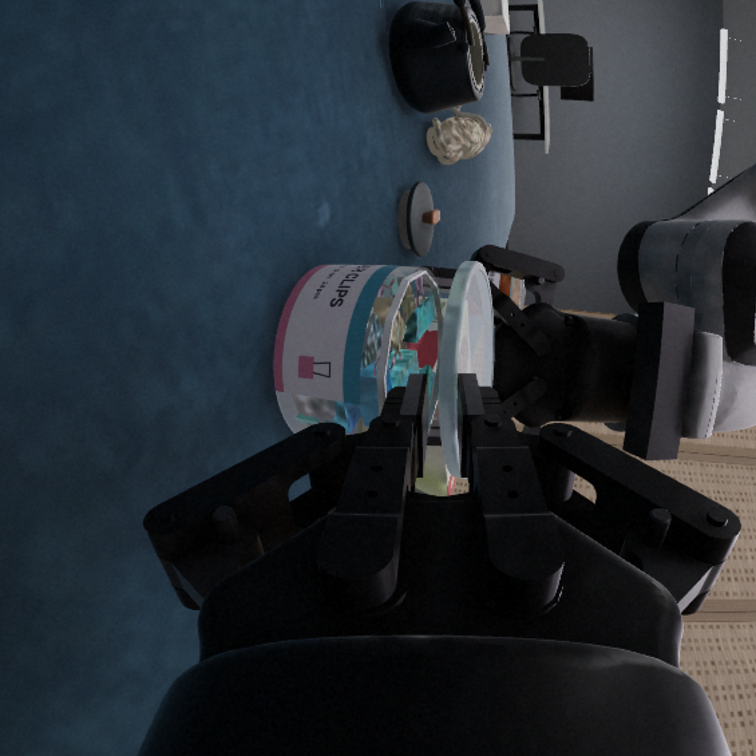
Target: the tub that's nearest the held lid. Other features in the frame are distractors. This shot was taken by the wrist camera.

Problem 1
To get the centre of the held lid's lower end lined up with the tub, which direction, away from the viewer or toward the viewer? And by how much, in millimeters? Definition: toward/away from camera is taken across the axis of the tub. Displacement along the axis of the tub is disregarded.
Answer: Unclear from this view: probably between 0 mm and 10 mm away. I'd look again from closer, or from another side.
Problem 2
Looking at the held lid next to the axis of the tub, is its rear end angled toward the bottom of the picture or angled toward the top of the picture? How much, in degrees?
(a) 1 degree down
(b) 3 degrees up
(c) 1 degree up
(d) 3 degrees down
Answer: b
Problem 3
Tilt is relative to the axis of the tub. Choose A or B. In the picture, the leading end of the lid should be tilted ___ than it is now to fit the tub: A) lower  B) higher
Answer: B
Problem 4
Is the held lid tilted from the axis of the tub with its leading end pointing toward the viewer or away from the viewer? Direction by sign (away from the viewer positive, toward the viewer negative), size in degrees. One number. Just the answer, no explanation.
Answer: 0
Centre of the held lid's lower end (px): (466, 369)
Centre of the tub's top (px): (420, 365)
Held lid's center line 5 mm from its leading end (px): (477, 370)
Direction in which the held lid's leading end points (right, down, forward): [-0.95, -0.05, 0.30]
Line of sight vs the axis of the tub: 73 degrees
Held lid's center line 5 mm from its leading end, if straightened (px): (477, 370)
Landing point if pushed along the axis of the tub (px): (417, 364)
